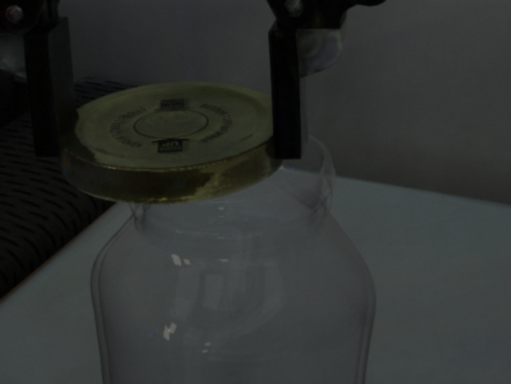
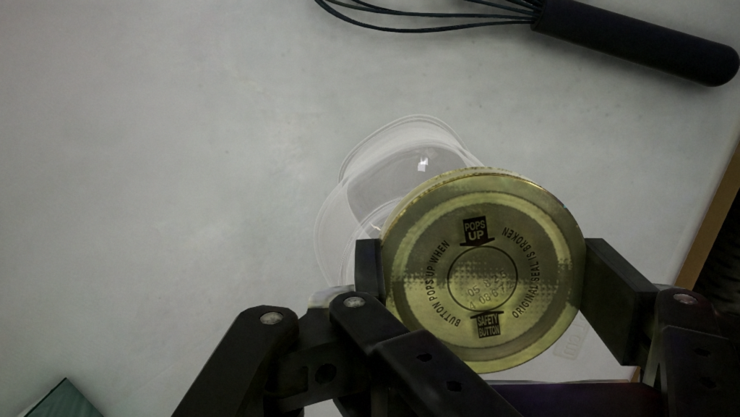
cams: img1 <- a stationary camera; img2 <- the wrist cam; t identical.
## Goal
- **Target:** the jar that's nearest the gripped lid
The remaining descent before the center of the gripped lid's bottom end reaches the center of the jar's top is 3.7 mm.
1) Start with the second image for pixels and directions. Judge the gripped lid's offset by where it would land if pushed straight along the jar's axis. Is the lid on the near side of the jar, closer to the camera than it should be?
Yes

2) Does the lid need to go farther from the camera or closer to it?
Farther from the camera, by 5.5 mm.

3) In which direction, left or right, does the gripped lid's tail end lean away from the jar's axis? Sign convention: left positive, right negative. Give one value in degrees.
-3

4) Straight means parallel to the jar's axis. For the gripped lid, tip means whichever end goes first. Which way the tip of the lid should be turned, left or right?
It should be turned to the right.
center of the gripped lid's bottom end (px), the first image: (175, 156)
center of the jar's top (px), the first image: (229, 156)
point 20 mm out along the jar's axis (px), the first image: (228, 93)
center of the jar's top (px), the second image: (428, 290)
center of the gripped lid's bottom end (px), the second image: (474, 266)
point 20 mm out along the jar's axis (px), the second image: (433, 318)
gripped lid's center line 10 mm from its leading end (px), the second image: (481, 278)
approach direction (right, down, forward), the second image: [0.04, -0.26, 0.97]
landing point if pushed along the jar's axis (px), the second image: (472, 262)
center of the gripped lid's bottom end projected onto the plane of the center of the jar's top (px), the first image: (175, 167)

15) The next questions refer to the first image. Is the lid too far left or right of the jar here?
left

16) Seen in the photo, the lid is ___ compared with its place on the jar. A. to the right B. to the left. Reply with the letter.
B
